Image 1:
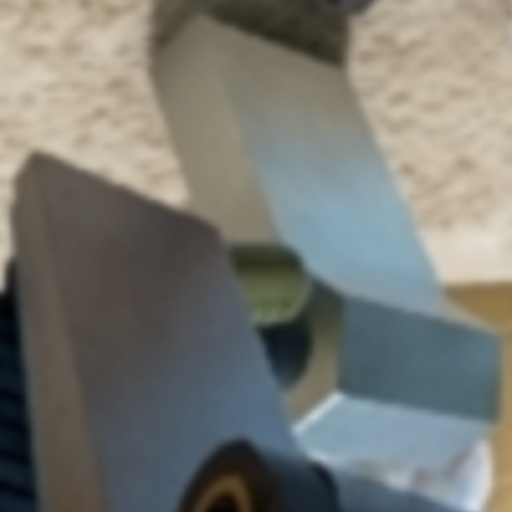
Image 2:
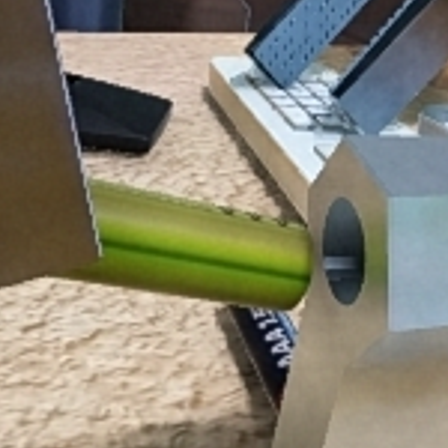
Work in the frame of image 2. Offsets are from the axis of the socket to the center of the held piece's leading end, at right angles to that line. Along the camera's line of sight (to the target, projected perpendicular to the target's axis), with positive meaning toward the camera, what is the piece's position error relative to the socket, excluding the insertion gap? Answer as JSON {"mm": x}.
{"mm": -8.3}
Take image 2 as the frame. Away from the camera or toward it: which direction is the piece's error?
Away from the camera.
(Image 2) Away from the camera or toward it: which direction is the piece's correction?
Toward the camera.
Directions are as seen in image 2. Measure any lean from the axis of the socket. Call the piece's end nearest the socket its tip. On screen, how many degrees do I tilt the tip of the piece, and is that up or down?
12°, up
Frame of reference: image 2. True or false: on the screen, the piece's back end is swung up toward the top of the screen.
True
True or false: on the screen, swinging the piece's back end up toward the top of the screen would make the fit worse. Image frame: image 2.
True
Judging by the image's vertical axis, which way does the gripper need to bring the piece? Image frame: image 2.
Up
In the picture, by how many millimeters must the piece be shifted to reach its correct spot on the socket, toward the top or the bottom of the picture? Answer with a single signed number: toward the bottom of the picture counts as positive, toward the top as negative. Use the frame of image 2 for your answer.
-1.6 mm
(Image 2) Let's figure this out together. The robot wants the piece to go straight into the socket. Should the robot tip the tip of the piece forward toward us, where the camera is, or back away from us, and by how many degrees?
Forward toward us, 8 degrees.
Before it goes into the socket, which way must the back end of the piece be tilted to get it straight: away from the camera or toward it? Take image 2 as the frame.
The back end must be tilted 8° away from the camera.
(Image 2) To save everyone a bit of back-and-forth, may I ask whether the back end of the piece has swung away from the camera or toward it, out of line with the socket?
Toward
